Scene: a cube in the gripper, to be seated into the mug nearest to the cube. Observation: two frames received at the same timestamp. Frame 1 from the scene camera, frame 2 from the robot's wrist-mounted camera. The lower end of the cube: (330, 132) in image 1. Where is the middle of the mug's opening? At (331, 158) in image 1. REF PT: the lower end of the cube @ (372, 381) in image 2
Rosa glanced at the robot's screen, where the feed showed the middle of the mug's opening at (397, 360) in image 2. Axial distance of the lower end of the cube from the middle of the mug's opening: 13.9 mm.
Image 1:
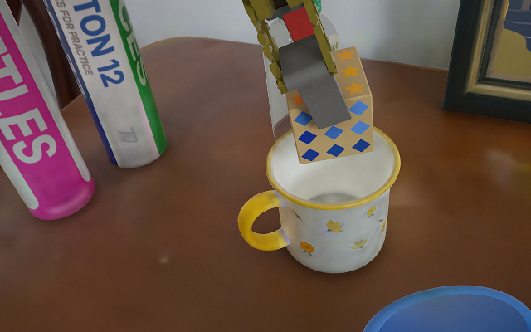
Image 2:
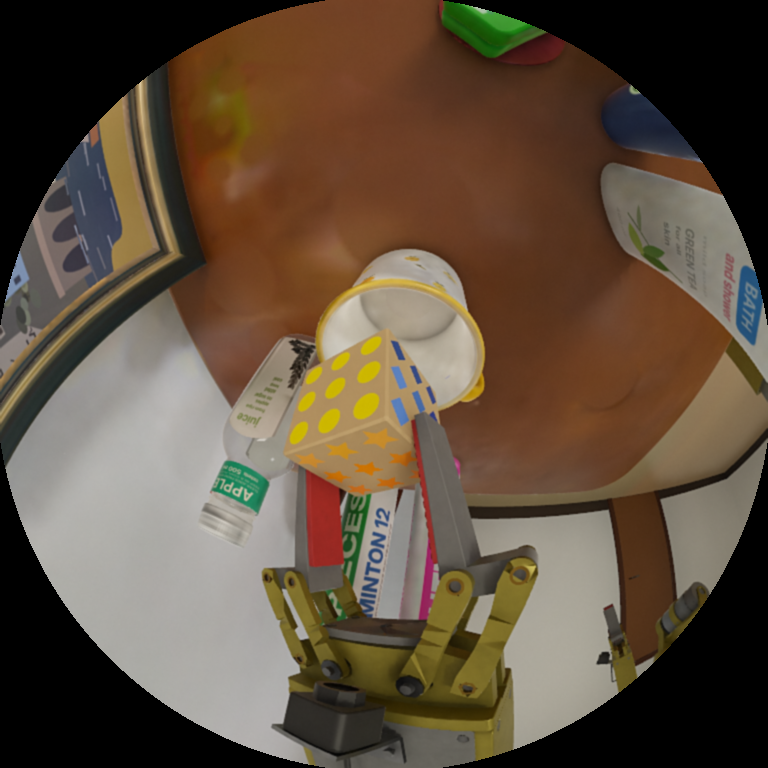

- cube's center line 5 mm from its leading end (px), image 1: (330, 128)
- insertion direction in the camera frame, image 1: [0.11, 0.74, 0.67]
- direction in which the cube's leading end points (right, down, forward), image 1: [0.19, 0.65, 0.74]
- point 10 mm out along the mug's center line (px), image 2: (395, 371)
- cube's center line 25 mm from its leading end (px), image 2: (370, 415)
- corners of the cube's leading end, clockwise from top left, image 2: (305, 370), (387, 326), (435, 392), (361, 421)
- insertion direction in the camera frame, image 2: [0.15, -0.69, 0.70]
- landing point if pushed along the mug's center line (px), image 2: (376, 366)
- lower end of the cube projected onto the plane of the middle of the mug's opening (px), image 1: (331, 146)
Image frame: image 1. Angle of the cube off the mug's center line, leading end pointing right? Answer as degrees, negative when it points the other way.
+4
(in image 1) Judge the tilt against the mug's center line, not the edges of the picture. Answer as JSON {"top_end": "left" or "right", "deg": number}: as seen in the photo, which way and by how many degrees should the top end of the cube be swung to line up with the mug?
{"top_end": "right", "deg": 4}
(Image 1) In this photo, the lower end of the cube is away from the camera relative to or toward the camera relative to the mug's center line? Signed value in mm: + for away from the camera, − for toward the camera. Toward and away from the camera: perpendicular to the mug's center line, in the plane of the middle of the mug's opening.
+14.1
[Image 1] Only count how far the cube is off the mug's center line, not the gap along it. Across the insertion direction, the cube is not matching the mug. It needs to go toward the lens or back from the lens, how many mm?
Toward the lens, 14.1 mm.
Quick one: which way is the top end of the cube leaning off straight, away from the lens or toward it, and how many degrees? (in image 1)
Toward the lens, 7°
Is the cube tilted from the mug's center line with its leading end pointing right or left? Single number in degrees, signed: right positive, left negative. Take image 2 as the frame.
-8
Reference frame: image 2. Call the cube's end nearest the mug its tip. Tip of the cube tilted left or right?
Left
